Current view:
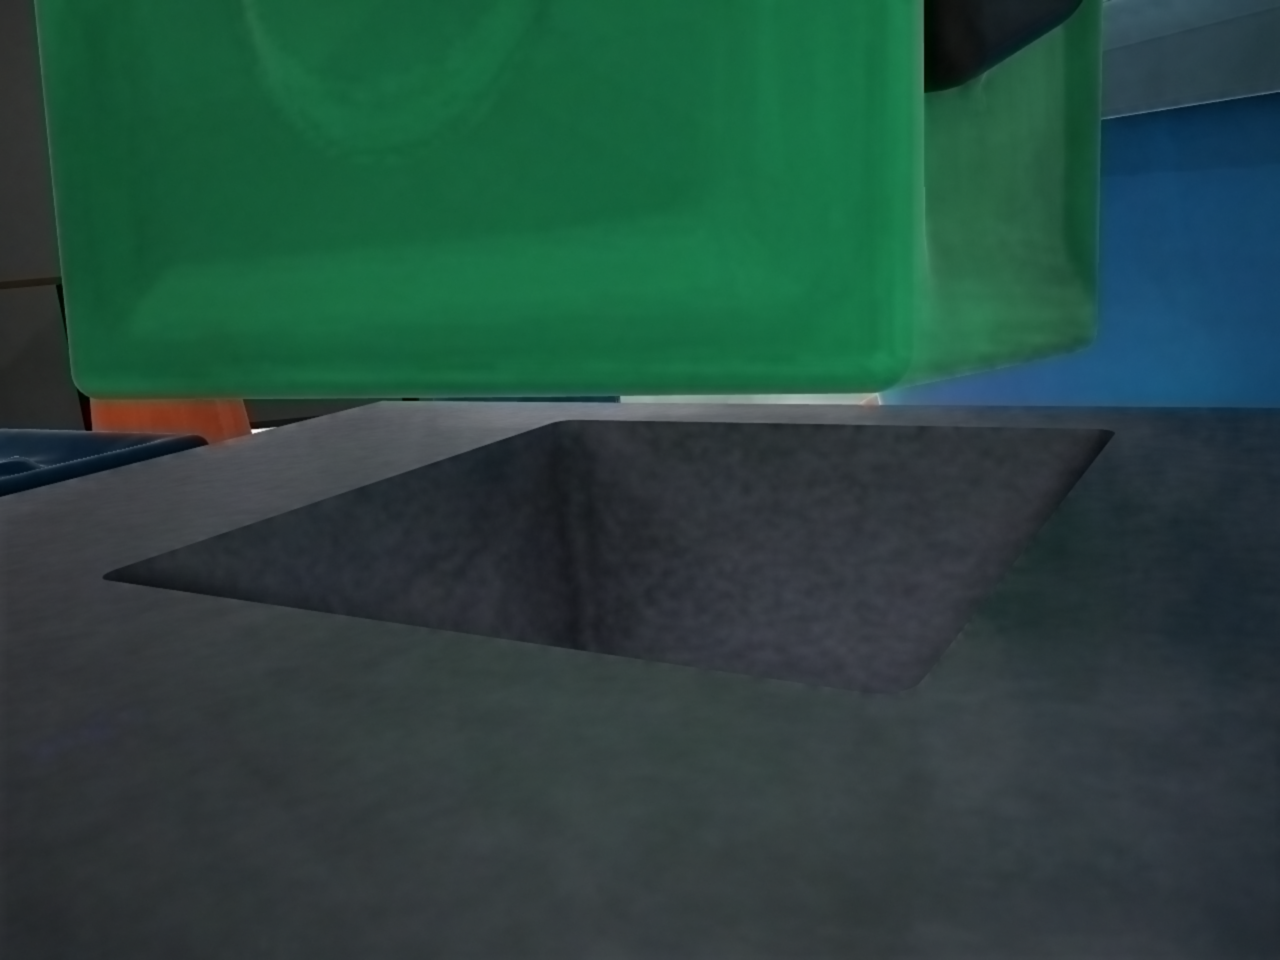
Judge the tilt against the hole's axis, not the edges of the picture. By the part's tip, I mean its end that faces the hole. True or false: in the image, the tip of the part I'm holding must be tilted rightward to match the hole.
True
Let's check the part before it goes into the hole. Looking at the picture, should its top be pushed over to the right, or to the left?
Left
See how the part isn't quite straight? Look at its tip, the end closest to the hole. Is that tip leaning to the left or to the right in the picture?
Left
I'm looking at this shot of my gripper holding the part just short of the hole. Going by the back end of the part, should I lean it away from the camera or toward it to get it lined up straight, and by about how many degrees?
Toward the camera, 6°
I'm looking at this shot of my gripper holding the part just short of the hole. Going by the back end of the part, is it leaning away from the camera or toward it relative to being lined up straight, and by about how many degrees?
Away from the camera, 6°
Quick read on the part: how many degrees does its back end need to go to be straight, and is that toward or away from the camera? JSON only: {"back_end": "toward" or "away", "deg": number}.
{"back_end": "toward", "deg": 6}
